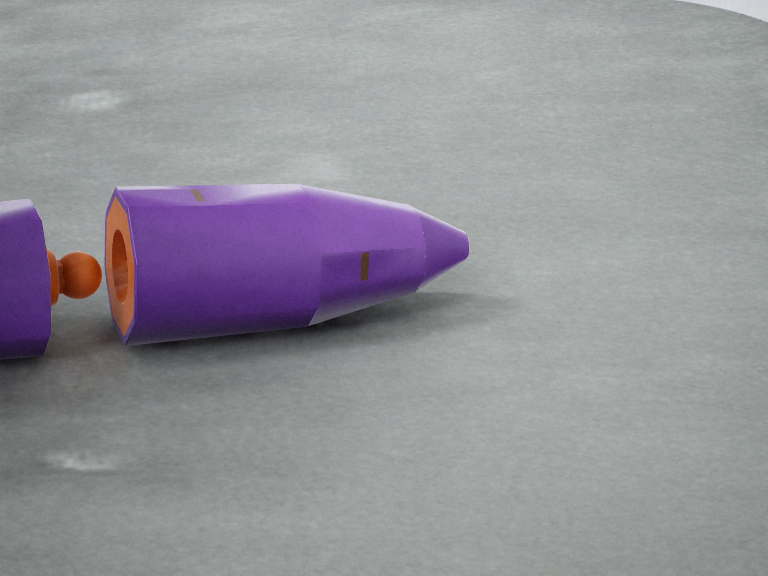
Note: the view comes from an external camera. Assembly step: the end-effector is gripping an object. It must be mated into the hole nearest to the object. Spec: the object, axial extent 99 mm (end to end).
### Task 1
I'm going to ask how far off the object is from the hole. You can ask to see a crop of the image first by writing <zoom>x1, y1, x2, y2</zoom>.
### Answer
<zoom>0, 150, 210, 360</zoom>
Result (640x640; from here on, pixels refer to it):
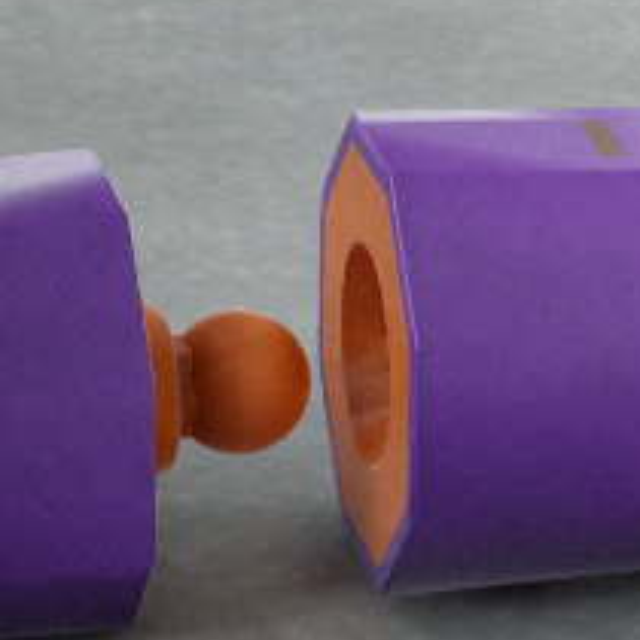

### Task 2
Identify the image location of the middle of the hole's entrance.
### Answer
(366, 354)

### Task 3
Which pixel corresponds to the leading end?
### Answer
(309, 376)

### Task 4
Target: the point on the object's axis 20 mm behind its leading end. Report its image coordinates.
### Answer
(46, 396)

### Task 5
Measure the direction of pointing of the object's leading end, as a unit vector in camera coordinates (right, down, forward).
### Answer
[0.96, -0.08, 0.28]

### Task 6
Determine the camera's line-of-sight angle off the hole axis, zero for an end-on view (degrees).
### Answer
79 deg

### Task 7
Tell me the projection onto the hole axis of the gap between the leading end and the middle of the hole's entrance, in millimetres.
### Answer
4 mm

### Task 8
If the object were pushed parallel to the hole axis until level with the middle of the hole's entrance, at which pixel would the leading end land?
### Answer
(365, 372)

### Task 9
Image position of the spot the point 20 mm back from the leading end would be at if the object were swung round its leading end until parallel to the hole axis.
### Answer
(46, 395)

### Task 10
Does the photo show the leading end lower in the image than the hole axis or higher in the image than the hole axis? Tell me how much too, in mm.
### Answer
lower, 1 mm

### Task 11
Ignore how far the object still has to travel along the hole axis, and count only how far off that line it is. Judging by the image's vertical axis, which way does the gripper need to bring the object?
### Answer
Up
